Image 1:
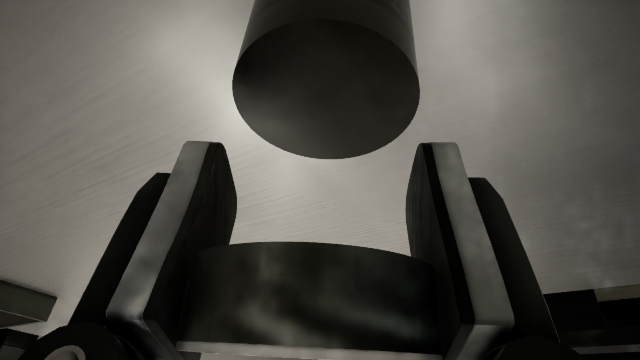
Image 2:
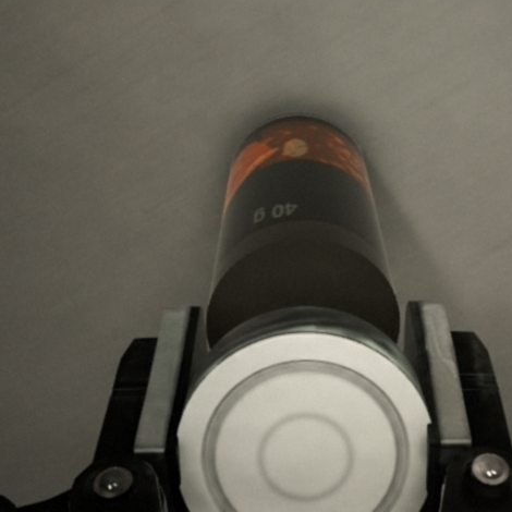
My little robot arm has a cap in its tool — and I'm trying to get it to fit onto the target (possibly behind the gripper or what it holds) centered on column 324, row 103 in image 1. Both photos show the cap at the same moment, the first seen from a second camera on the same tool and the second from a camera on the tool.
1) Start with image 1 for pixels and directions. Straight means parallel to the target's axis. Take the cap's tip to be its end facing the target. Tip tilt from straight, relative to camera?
10° toward the camera.
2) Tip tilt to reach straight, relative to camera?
10° away from the camera.
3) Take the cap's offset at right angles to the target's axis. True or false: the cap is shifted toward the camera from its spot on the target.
False
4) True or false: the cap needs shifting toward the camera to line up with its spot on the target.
True
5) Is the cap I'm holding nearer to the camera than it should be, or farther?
It's farther than it should be.
